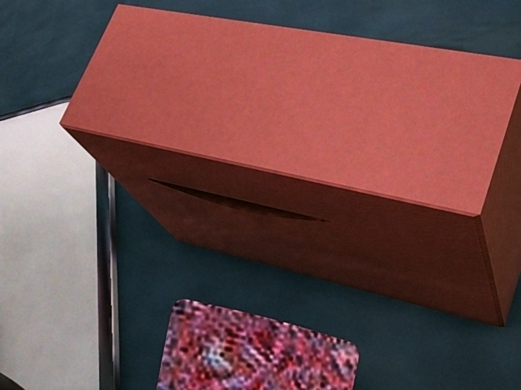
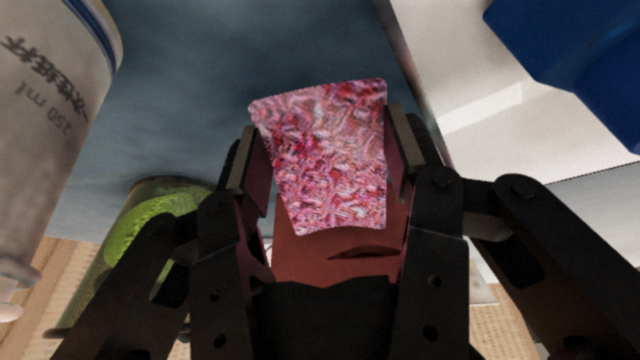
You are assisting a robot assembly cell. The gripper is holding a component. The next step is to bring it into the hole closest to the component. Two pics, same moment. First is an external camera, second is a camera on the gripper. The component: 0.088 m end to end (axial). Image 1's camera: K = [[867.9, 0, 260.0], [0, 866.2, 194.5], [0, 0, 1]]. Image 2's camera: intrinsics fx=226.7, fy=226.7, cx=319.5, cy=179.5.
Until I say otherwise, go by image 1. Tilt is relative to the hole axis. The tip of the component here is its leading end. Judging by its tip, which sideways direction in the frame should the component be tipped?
Right
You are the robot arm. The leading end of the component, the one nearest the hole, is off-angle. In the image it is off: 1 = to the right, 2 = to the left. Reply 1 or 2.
2
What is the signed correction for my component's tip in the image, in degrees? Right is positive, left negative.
10°
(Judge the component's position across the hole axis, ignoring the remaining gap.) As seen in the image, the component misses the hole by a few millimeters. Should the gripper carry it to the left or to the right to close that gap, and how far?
To the left, 18.7 mm
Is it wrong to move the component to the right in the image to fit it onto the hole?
Yes
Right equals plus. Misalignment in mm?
18.7 mm
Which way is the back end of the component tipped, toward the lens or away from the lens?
Away from the lens
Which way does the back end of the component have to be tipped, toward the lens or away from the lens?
Toward the lens
